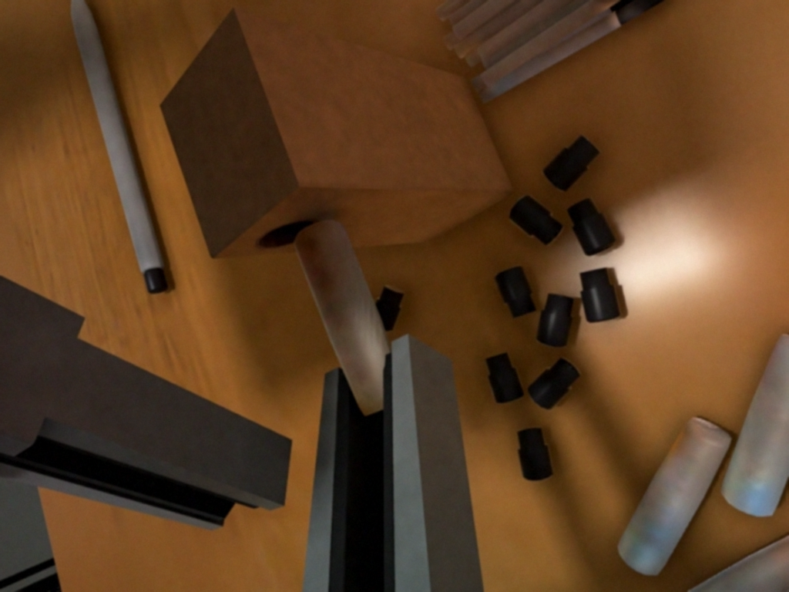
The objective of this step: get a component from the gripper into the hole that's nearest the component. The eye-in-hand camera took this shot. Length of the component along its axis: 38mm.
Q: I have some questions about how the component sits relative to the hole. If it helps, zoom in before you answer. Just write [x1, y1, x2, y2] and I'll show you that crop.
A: [160, 130, 450, 420]
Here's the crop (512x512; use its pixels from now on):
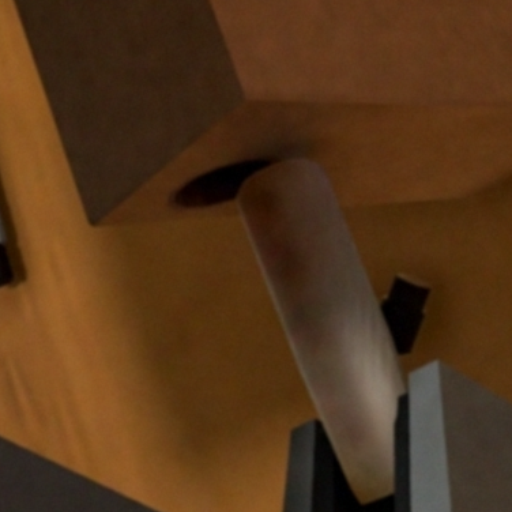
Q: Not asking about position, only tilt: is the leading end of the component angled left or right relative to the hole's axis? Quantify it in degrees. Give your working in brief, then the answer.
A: Leading end at [275, 174]
30 mm back along its center line: [372, 420]
If it were straight, that would be at [367, 422]
The difference has a component of 5.1 px right
At about 9.15 px/mm, that's 5.1 / 9.15 = 0.6 mm
Its back end leans asin(0.6 / 30) = 1° that way, so its leading end points left
Answer: Left, 1°
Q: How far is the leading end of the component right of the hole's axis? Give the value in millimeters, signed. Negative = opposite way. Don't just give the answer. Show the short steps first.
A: Leading end at [275, 174], hole at [226, 184]
Gap along the axis ≈ 1.0 mm
Pushed straight in, it lands at [272, 166]
Its miss has a component of 49.8 px right
Scale that way ≈ 8.82 px/mm
Offset = 49.8 / 8.82 = 5.6 mm
Answer: 5.6
